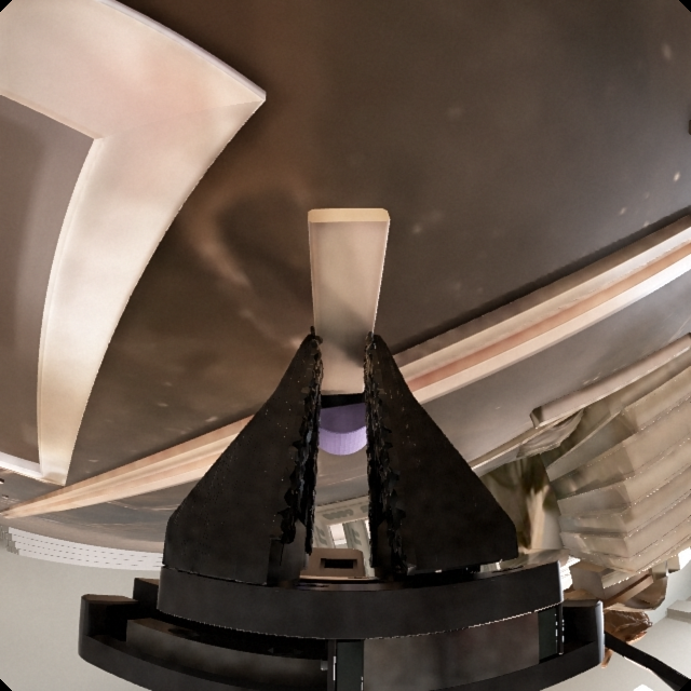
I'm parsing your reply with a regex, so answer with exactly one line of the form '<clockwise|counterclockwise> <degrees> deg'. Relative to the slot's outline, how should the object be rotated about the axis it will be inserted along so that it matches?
counterclockwise 5.7 deg
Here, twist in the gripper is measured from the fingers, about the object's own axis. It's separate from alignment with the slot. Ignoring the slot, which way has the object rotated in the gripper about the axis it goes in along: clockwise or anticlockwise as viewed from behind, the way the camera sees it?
anticlockwise
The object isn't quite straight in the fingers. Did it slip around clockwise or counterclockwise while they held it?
It slipped around counterclockwise, 4.9 degrees.
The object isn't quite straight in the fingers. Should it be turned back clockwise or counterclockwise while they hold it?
It should be turned back clockwise, 4.9 degrees.
